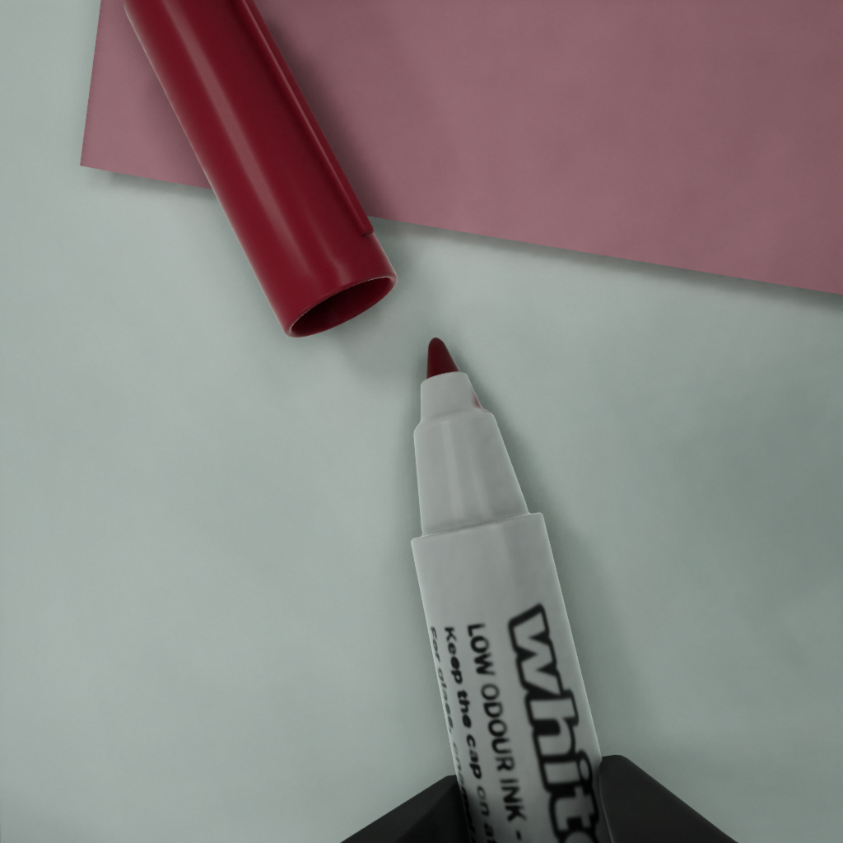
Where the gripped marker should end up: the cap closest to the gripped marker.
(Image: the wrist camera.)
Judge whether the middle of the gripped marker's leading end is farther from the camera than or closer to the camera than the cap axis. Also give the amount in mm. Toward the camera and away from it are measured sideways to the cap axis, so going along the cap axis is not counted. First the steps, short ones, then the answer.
Leading end at x=434, y=335, cap at x=343, y=308
Gap along the axis ≈ 7.7 mm
Pushed straight in, it lands at x=407, y=283
Its miss has a component of 8.7 px farther from the camera
Scale that way ≈ 1.88 px/mm
Offset = 8.7 / 1.88 = 4.6 mm
So: Farther, 4.6 mm
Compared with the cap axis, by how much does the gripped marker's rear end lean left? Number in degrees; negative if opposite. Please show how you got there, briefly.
Leading end at x=434, y=335
50 mm back along its center line: x=522, y=744
If it were straight, that would be at x=611, y=674
The difference has a component of 107.9 px left
At about 8.18 px/mm, that's 107.9 / 8.18 = 13.2 mm
Its rear end leans asin(13.2 / 50) = 15° that way, so its leading end points right
So: 15
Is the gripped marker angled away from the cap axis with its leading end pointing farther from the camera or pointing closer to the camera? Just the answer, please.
Farther
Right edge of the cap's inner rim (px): x=392, y=281
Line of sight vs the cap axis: 76°
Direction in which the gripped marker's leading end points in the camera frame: [-0.20, -0.96, 0.20]
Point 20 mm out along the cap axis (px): x=417, y=451
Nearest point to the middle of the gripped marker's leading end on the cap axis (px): x=371, y=363
